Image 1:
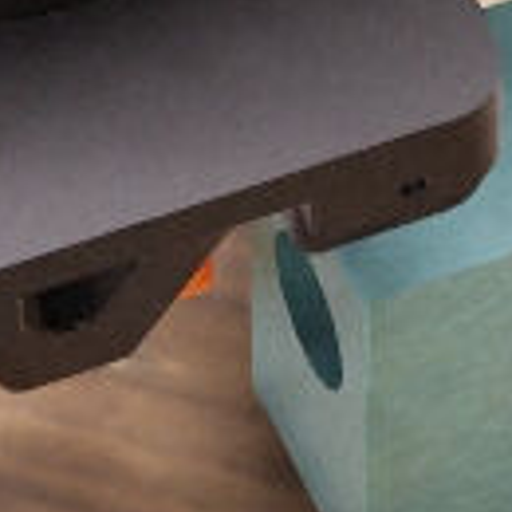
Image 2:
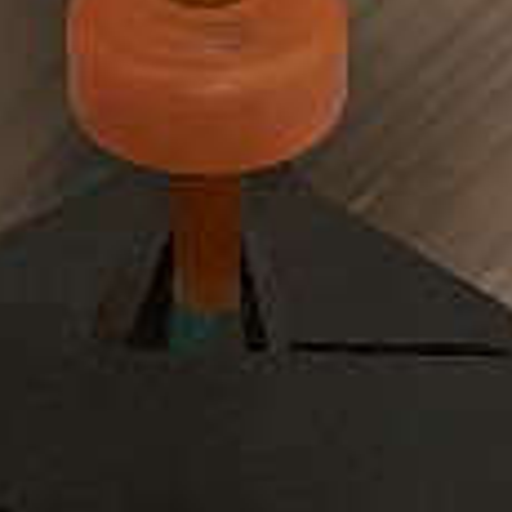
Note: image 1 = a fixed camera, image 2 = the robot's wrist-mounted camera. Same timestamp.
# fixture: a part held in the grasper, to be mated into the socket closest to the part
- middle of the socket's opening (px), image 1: (308, 310)
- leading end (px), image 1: (198, 245)
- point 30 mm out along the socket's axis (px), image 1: (45, 400)
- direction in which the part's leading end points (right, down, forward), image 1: [0.90, -0.28, 0.32]
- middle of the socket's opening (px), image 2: (155, 309)
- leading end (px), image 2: (211, 289)
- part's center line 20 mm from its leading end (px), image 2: (209, 180)
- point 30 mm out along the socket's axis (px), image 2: (143, 147)
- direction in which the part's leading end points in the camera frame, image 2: [0.00, 0.78, 0.63]
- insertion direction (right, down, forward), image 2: [0.02, 0.79, 0.61]
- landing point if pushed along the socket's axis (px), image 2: (213, 336)
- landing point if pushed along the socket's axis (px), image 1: (278, 218)
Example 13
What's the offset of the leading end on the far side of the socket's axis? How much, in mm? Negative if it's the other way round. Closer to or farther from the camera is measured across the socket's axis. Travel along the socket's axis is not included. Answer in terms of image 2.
-6
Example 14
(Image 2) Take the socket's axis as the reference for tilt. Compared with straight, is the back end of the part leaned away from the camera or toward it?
Toward the camera
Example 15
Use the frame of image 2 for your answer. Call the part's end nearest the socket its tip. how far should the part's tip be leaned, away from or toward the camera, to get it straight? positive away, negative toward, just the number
-2°
